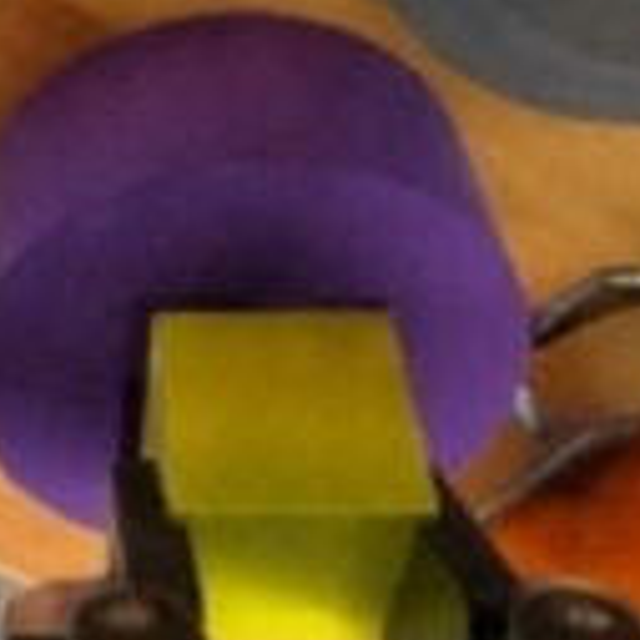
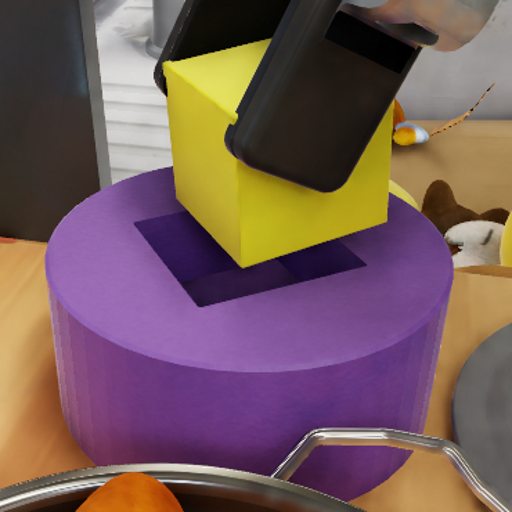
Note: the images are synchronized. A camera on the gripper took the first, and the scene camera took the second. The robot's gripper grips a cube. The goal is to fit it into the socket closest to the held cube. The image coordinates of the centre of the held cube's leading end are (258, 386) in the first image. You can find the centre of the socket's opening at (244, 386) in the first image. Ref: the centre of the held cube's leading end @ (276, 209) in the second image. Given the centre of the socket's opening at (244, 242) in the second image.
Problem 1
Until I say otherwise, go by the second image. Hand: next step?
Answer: Swing the cube's back end 4° right and 3° away from the camera, pivoting on its leading end. Move the cube 6 mm left and 3 mm toward the camera. Then push it straight in.

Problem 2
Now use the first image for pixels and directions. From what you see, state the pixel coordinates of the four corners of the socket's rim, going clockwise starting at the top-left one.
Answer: (130, 295), (387, 297), (346, 466), (117, 465)

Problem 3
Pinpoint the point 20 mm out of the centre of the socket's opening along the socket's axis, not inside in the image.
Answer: (263, 506)

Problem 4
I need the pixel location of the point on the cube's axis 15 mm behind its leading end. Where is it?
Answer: (273, 485)

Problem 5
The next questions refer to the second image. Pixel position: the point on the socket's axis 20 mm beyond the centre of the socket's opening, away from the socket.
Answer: (247, 147)

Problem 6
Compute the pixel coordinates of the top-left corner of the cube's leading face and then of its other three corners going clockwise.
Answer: (175, 198), (305, 159), (387, 221), (241, 269)

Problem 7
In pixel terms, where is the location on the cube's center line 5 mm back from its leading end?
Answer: (276, 186)

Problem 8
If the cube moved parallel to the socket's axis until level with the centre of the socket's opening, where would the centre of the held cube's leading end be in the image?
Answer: (275, 236)

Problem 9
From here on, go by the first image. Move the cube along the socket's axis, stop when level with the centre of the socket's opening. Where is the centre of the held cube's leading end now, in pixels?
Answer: (252, 352)
